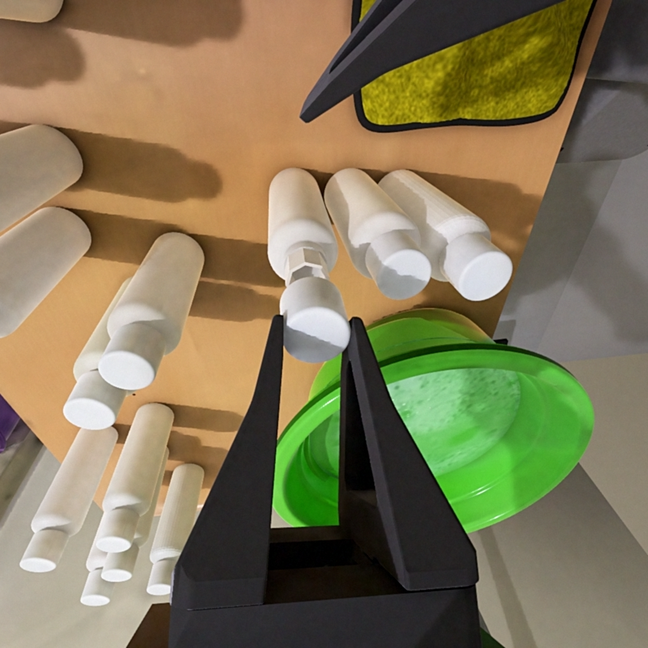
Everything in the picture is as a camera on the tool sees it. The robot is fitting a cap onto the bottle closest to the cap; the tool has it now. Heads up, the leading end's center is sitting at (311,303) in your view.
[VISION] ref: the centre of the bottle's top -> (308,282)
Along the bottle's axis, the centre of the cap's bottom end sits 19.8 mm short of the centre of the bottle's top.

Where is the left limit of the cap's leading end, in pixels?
(280,308)

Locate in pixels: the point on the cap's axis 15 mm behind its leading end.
(314,325)

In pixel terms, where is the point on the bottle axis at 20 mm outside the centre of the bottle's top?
(311,307)

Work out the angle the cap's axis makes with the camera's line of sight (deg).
32

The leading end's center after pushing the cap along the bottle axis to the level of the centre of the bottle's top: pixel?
(307,279)

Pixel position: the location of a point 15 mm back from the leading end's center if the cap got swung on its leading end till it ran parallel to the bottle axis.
(314,326)

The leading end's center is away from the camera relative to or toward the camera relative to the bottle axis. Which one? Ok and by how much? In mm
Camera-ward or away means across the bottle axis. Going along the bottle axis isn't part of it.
2 mm toward
